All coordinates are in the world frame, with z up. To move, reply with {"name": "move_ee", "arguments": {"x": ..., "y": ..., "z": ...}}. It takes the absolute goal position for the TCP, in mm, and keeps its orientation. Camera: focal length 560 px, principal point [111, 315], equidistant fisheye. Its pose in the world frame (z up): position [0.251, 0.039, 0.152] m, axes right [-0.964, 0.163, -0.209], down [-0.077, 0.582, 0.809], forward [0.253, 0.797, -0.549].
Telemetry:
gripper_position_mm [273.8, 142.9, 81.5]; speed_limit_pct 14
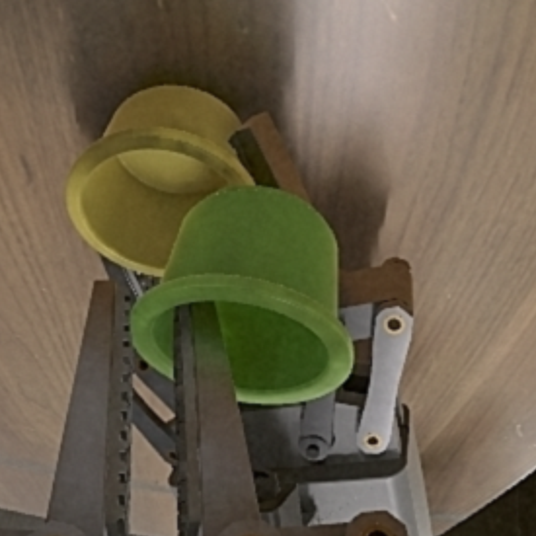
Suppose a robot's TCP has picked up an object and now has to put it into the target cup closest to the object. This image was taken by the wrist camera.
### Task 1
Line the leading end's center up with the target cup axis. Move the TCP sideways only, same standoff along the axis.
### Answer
{"name": "move_ee", "arguments": {"x": 301.1, "y": 146.3, "z": 81.5}}
